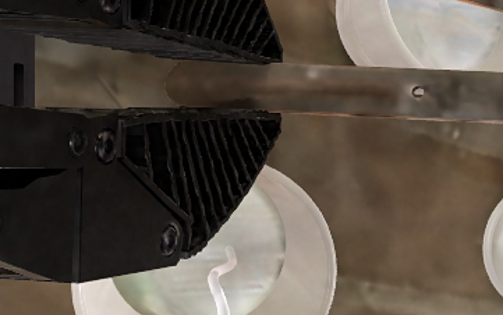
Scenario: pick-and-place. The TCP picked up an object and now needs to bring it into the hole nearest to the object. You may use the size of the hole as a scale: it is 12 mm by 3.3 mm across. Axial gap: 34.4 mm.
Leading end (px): x=166, y=83
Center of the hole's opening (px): x=18, y=90

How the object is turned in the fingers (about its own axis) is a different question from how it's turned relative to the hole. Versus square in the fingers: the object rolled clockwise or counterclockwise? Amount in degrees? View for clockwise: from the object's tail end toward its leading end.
Clockwise, 11°

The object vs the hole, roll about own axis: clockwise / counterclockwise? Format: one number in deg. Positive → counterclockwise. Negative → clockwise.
-11

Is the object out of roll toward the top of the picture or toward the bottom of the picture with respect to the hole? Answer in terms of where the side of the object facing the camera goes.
Up
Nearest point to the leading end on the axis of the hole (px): x=165, y=94

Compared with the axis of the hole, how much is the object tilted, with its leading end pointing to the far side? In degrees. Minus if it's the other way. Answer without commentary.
1
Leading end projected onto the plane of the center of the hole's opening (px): x=19, y=79
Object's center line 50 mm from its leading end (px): x=388, y=92
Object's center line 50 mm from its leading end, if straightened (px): x=389, y=88

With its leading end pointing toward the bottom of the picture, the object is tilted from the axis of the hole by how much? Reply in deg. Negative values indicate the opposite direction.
-1
